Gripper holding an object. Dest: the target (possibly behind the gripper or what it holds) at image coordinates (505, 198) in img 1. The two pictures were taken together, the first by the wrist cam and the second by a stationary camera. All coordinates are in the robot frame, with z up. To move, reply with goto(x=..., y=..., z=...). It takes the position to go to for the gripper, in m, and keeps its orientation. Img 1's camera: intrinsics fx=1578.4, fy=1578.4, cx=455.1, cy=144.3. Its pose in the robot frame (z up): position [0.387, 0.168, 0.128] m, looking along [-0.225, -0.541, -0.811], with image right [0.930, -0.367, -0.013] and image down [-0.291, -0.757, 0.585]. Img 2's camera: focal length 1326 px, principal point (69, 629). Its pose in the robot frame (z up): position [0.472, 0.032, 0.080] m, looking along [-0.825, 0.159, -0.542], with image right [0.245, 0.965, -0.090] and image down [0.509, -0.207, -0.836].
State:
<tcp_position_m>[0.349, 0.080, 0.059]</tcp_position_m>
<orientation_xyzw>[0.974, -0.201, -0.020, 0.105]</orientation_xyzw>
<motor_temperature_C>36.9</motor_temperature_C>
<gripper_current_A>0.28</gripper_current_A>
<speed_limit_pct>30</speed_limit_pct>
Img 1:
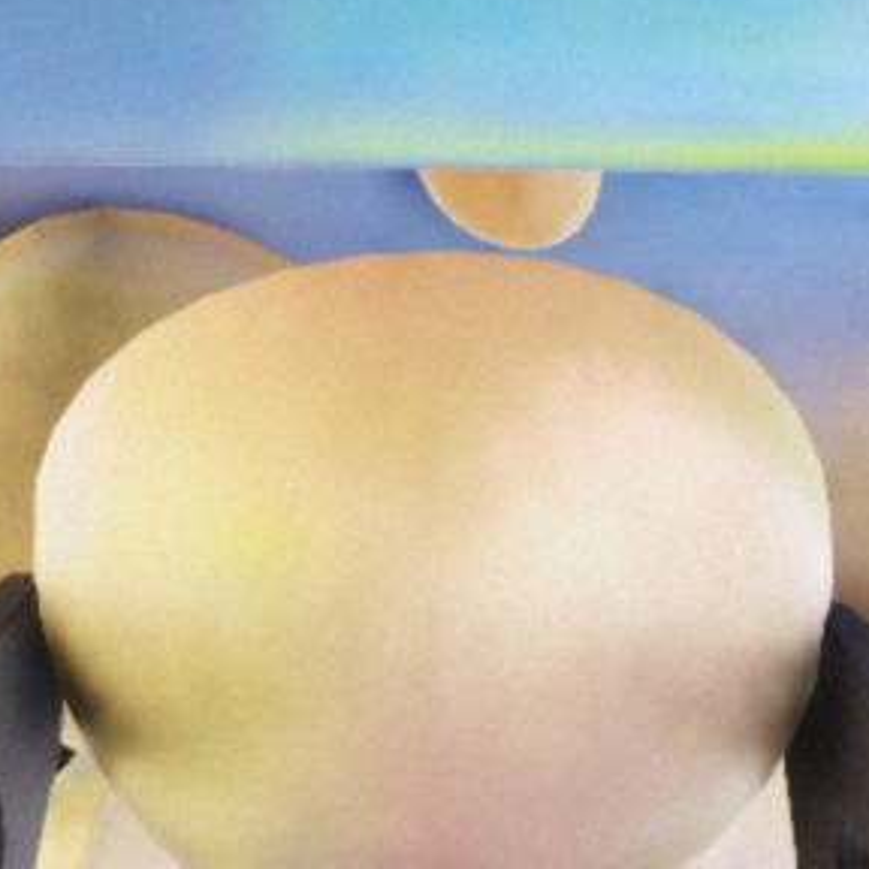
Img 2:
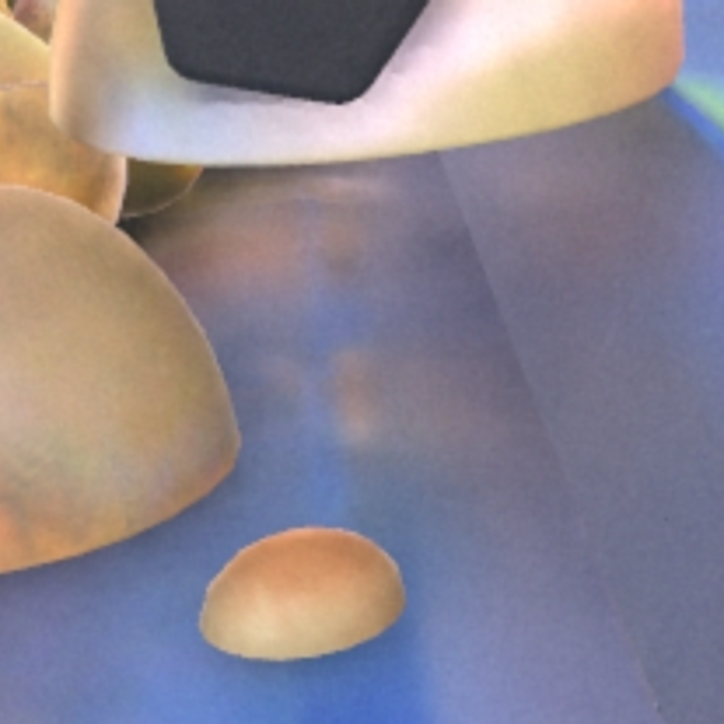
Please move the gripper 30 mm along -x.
goto(x=0.319, y=0.080, z=0.059)
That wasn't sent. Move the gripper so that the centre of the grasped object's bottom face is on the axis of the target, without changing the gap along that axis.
goto(x=0.353, y=0.075, z=0.059)
